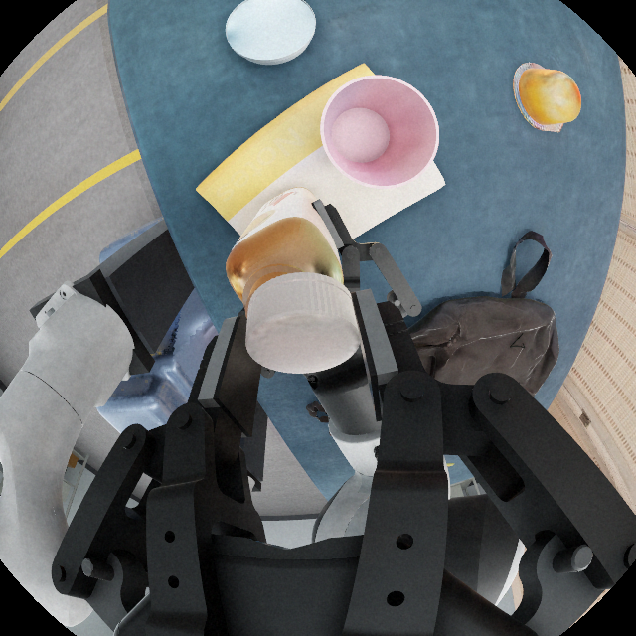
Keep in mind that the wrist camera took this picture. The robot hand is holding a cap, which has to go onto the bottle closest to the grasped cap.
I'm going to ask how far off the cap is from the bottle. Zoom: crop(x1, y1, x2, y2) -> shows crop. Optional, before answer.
crop(210, 170, 450, 410)
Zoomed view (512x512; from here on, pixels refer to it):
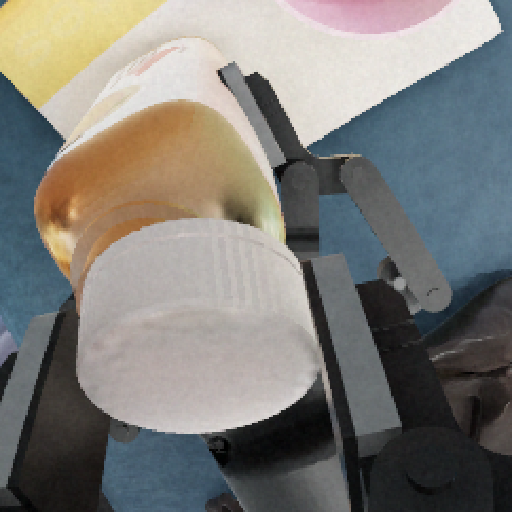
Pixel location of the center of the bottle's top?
(147, 306)
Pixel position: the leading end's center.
(194, 298)
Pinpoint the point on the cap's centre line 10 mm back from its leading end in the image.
(197, 346)
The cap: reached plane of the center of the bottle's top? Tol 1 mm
no
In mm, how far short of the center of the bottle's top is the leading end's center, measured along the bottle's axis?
19 mm
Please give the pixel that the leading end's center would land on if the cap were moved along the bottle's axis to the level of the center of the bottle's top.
(195, 247)
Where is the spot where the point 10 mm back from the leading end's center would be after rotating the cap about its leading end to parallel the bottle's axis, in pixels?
(194, 333)
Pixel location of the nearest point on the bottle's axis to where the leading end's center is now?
(141, 362)
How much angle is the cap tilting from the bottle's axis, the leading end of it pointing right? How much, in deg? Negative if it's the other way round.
-5
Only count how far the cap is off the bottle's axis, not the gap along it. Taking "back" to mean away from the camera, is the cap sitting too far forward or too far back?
too far forward
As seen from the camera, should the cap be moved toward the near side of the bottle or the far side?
far
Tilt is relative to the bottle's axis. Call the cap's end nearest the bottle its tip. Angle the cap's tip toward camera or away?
away
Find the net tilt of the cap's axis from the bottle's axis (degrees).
18
